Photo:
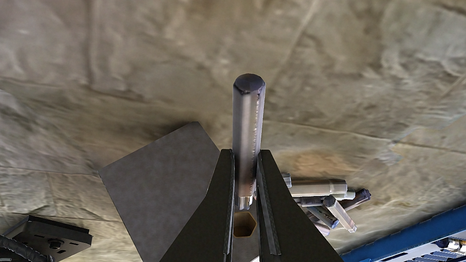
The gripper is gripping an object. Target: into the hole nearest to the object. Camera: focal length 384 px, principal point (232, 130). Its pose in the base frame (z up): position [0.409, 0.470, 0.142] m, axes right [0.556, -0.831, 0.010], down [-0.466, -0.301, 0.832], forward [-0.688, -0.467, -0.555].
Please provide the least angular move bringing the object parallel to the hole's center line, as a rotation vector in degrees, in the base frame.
[5, -7, 1]
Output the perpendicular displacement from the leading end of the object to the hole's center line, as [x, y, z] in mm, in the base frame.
[-0.1, 0.2, -0.1]
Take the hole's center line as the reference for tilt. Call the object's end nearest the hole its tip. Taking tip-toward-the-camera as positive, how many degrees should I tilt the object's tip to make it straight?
-9 degrees
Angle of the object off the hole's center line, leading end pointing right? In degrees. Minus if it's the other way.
-1
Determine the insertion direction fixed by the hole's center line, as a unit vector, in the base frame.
[-0.83, -0.56, 0.00]
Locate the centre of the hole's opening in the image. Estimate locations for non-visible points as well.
(242, 224)
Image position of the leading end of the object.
(243, 203)
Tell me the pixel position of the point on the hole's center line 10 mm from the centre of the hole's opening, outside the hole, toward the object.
(242, 217)
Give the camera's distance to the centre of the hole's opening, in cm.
21.0 cm
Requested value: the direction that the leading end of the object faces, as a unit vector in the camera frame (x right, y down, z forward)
[-0.01, 0.68, 0.73]
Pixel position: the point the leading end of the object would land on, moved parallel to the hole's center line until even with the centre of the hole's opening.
(242, 224)
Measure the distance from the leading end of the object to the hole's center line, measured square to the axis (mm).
0.3
